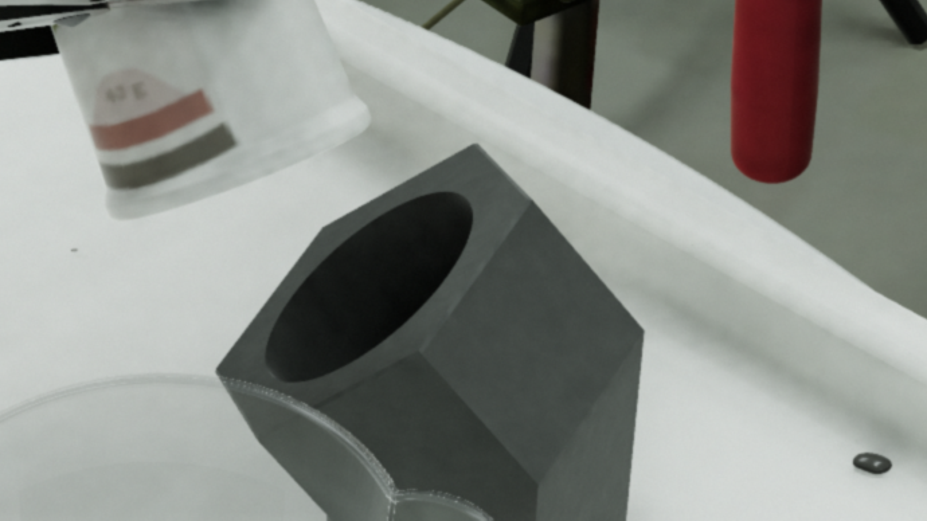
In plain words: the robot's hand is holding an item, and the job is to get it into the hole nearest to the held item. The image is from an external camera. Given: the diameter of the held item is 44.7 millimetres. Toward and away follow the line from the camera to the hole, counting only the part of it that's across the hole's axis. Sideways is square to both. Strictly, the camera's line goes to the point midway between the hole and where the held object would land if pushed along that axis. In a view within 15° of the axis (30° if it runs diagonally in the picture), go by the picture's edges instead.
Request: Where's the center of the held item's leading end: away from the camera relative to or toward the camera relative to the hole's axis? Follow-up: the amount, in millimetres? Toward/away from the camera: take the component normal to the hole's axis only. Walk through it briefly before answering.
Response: Leading end at x=242, y=173, hole at x=368, y=285
Gap along the axis ≈ 43.9 mm
Pushed straight in, it lands at x=410, y=361
Its miss has a component of 84.5 px toward the camera
Scale that way ≈ 2.35 px/mm
Offset = 84.5 / 2.35 = 36.0 mm
Final answer: toward, 36.0 mm
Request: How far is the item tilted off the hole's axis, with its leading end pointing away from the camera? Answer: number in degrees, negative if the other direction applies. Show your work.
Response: If it were straight, the item would be seen about 70° from end-on
It's seen about 85° from end-on
Its rear end leans 85 - 70 = 15° away from the camera, so its leading end points toward the camera
Final answer: -15
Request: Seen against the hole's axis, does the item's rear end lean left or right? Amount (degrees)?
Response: right, 21°
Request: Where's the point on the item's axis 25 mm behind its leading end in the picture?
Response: x=186, y=25
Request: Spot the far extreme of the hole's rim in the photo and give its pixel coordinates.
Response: x=335, y=249
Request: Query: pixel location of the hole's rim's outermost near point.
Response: x=403, y=324
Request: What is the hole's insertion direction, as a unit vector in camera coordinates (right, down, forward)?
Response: [0.60, 0.69, 0.39]
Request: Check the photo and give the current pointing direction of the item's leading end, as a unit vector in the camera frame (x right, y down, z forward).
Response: [0.35, 0.93, 0.12]
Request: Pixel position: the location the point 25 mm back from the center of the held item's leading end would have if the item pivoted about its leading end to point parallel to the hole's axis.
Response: x=142, y=61
